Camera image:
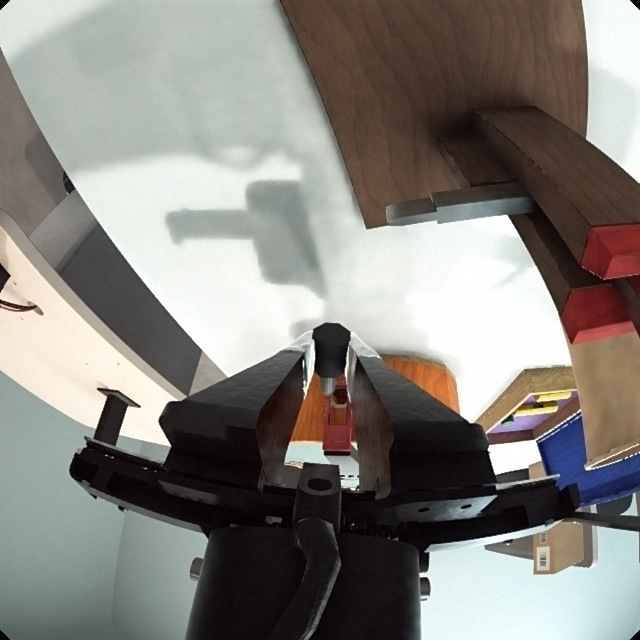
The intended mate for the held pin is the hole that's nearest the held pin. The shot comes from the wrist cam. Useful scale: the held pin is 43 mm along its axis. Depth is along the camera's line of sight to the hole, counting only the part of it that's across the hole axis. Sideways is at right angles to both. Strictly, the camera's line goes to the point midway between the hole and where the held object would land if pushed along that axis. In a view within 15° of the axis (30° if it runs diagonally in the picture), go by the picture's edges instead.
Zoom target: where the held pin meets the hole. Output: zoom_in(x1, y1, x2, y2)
zoom_in(270, 330, 380, 440)
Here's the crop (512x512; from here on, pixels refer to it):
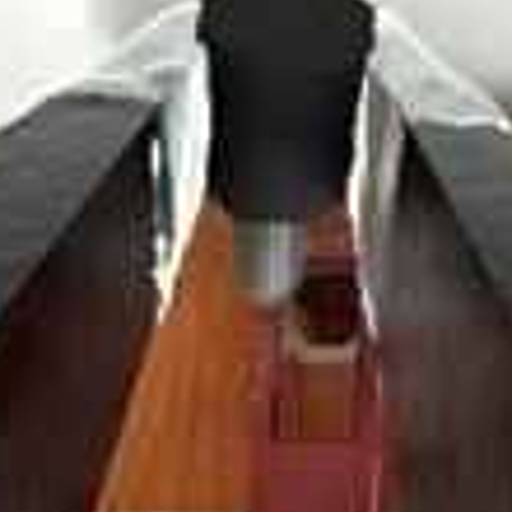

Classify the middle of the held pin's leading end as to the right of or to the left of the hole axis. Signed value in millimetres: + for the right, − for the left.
-2.2

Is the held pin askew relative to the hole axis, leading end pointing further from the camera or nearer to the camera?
nearer

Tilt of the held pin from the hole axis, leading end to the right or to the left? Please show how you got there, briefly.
Leading end at (265, 289)
30 mm back along its center line: (279, 110)
If it were straight, that would be at (193, 162)
The difference has a component of 101.2 px to the right
At about 10.13 px/mm, that's 101.2 / 10.13 = 10.0 mm
Its tail end leans asin(10.0 / 30) = 19° that way, so its leading end points to the left
=> left

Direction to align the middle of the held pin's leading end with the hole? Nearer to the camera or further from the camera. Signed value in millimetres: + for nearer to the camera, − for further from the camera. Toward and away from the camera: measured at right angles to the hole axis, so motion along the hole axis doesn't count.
-0.6

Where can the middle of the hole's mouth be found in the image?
(319, 350)

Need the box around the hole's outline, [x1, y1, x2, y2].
[274, 263, 362, 439]

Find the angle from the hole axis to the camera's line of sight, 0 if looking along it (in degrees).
25°

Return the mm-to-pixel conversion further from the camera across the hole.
6.9

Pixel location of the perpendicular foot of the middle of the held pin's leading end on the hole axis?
(279, 276)

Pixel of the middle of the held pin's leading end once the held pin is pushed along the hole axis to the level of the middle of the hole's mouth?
(307, 361)
